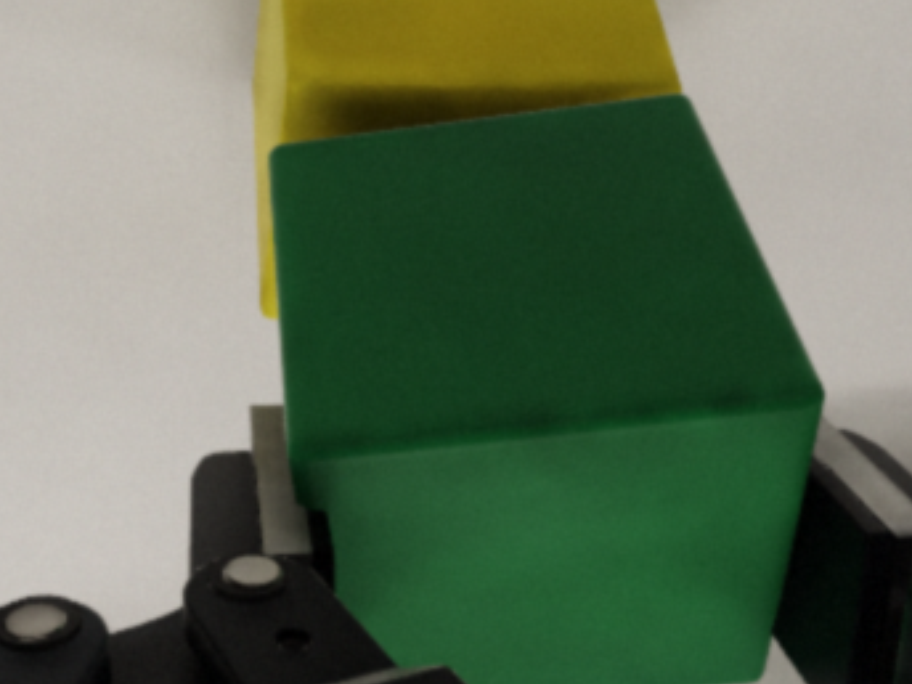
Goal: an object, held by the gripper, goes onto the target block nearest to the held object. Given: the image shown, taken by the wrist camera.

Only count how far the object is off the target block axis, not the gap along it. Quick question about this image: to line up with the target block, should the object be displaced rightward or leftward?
It should be displaced leftward.
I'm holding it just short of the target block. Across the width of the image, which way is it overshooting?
To the right.
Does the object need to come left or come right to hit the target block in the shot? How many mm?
Left, 2.4 mm
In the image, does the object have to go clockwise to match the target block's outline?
Yes.
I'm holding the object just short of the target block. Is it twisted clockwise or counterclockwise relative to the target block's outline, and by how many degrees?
Counterclockwise, 11 degrees.
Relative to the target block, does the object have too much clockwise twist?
No.
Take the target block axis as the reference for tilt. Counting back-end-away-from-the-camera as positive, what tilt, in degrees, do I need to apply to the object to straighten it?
10 degrees
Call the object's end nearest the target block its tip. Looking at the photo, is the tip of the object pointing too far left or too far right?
It's pointing too far left.
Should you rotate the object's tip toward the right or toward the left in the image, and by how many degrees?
Toward the right, 3°
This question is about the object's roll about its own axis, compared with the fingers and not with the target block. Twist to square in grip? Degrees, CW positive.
+7°
